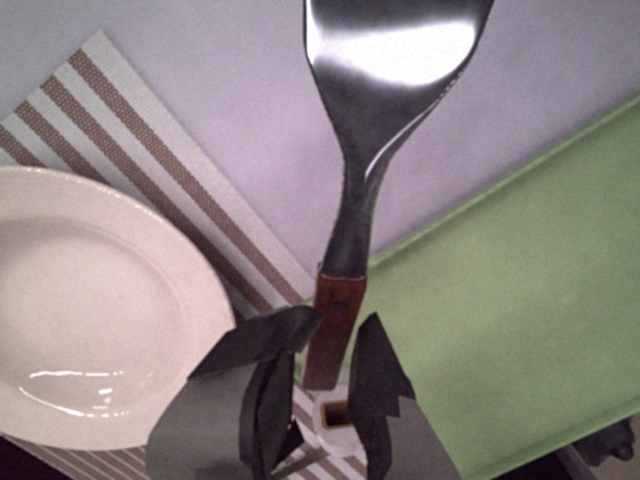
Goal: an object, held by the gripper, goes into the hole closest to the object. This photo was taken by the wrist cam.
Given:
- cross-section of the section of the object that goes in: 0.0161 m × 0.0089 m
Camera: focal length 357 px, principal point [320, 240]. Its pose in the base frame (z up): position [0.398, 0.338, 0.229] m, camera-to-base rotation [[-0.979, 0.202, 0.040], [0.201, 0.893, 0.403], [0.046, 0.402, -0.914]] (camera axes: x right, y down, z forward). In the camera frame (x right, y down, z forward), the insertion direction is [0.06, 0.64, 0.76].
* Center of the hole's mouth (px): [341, 413]
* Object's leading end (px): [318, 382]
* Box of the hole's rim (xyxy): [323, 400, 359, 427]
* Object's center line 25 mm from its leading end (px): [321, 364]
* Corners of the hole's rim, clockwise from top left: [323, 404], [355, 400], [359, 423], [325, 427]
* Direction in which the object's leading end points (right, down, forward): [-0.07, 0.61, 0.79]
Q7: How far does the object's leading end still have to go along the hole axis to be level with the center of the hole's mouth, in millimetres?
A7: Hard to tell when looking along the axis: probably 59 to 84 mm. A side view would settle it.
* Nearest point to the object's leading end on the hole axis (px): [338, 376]
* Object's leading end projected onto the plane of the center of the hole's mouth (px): [325, 418]
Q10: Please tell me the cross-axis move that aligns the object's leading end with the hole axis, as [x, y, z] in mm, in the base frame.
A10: [-9.8, 0.2, -1.7]
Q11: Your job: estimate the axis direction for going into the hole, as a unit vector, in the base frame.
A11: [0.10, 0.89, -0.44]
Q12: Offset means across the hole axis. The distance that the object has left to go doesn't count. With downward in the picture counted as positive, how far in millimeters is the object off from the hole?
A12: +2.7 mm
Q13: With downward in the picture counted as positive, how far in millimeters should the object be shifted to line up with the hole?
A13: -2.7 mm
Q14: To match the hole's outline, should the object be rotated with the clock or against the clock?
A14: against
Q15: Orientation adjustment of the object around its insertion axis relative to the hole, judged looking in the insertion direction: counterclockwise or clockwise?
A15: counterclockwise
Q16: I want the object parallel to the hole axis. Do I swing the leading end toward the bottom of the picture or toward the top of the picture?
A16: Down
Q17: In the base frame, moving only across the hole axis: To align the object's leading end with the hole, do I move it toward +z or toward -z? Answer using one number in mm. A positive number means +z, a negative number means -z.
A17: -1.7
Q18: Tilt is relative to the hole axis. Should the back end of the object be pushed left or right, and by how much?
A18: Left, 8°
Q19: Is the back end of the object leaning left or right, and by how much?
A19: Right, 8°
